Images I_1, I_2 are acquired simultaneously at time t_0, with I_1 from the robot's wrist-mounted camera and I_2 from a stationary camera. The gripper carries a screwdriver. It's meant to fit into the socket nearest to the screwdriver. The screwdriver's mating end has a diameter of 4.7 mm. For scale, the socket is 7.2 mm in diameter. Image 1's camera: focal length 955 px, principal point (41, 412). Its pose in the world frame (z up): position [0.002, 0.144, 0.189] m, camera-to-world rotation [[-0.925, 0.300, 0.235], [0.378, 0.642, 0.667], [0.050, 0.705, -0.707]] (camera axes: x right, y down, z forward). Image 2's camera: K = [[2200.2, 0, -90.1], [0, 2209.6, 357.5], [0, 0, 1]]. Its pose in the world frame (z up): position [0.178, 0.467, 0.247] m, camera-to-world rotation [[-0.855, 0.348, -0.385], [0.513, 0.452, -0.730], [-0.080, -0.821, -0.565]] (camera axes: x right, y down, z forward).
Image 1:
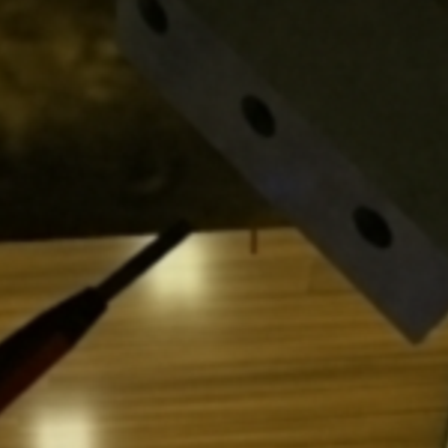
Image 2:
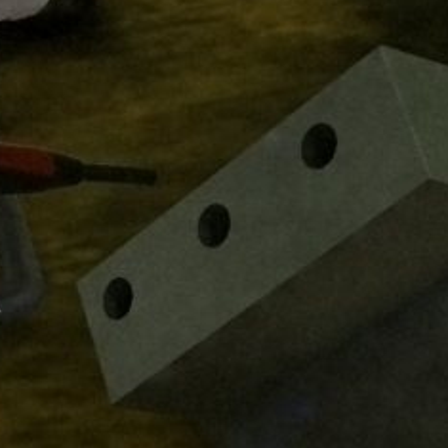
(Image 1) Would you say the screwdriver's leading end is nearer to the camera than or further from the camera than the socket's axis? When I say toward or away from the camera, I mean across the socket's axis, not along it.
nearer
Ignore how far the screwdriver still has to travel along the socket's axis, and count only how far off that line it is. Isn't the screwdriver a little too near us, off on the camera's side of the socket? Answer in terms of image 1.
Yes
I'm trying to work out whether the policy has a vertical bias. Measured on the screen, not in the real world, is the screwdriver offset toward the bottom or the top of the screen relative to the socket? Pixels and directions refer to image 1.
Bottom
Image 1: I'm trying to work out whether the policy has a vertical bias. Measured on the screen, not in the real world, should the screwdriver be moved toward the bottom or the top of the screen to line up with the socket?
Top
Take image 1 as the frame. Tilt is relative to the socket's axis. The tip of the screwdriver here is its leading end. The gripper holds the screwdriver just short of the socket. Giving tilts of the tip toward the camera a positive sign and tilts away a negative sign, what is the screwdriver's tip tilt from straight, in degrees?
+7°
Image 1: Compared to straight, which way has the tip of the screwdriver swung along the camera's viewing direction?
Toward the camera
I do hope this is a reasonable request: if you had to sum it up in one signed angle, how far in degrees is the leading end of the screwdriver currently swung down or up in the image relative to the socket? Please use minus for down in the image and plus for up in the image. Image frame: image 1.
+2°
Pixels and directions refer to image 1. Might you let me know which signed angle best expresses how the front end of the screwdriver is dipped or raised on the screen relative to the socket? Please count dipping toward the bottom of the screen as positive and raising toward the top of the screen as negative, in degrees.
-2°
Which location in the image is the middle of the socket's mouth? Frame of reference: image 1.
(258, 116)
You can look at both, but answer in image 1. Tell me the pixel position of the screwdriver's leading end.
(186, 225)
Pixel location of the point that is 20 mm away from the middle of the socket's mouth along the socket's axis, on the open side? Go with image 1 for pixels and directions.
(157, 194)
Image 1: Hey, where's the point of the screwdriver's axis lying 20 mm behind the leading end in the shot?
(79, 314)
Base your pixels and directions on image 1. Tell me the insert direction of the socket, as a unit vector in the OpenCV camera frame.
[0.77, -0.62, 0.16]
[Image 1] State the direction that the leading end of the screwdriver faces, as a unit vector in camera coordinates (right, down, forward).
[0.77, -0.64, 0.03]
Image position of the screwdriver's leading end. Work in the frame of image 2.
(149, 177)
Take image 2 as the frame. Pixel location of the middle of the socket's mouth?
(213, 225)
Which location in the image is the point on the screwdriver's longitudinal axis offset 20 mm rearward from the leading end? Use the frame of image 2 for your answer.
(58, 169)
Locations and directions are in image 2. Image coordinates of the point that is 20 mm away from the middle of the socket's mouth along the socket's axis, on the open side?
(125, 206)
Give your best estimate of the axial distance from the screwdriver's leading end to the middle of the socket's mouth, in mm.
20.4
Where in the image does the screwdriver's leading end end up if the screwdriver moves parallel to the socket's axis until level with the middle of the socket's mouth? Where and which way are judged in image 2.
(240, 198)
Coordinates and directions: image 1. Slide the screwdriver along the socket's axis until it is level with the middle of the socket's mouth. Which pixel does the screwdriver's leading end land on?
(291, 143)
